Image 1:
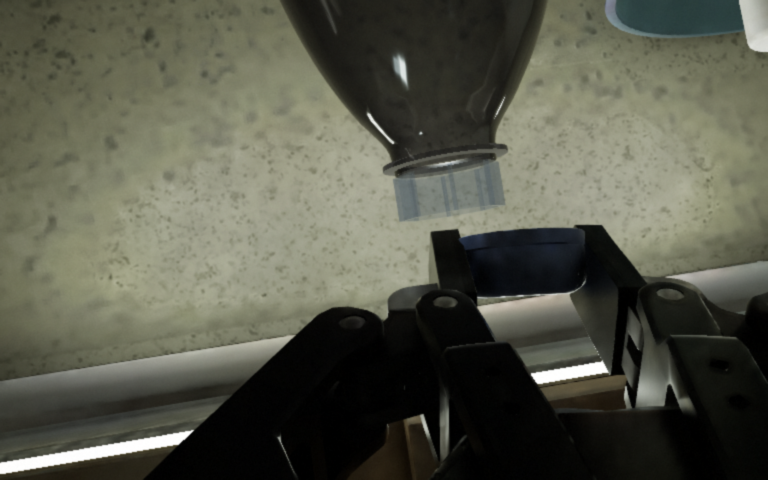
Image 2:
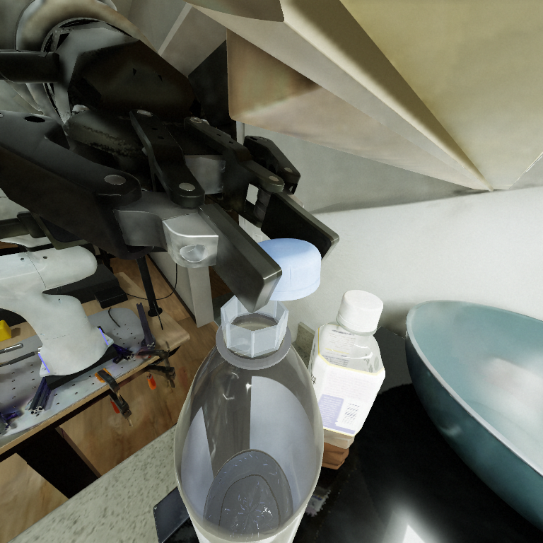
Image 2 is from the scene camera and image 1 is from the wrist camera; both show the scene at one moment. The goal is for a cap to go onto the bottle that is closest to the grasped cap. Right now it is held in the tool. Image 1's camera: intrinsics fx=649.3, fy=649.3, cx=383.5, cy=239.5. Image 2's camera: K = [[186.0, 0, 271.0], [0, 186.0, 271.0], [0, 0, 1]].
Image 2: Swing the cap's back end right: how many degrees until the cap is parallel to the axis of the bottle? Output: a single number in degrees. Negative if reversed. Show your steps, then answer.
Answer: Leading end at (282, 279)
10 mm back along its center line: (281, 258)
If it were straight, that would be at (284, 258)
The difference has a component of 2.8 px left
At about 2.42 px/mm, that's 2.8 / 2.42 = 1.2 mm
Its back end leans asin(1.2 / 10) = 7° that way, so its leading end points right
Answer: +7

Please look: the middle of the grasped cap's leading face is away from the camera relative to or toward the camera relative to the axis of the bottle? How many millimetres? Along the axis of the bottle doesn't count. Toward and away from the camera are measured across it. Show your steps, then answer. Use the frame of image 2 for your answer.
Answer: Image 2: leading end at (282, 279), bottle at (255, 309)
Image 1: leading end at (518, 235), bottle at (452, 214)
Let g be the gap along the axis, d the offset away from image 2's camera, and s the offset to the right in image 2
s ≈ 10.5 mm
In image 2 it looks 12.6 mm out along the axis: 0.8 g + 0.6 d - 0.05 s = 12.6
In image 1 it looks 15.4 mm across the axis (right is positive): 0.79 d + 0.61 s = 15.4
Solving: g = 7.9 mm, d = 11.4 mm
Answer: Away, 11.4 mm
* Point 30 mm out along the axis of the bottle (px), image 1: (470, 331)
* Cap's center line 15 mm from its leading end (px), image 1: (522, 295)
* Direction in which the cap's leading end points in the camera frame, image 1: [-0.06, -0.99, 0.11]
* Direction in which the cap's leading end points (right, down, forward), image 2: [0.06, 0.90, 0.44]
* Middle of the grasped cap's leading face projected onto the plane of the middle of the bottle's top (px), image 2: (280, 295)
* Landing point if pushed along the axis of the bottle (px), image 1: (513, 204)
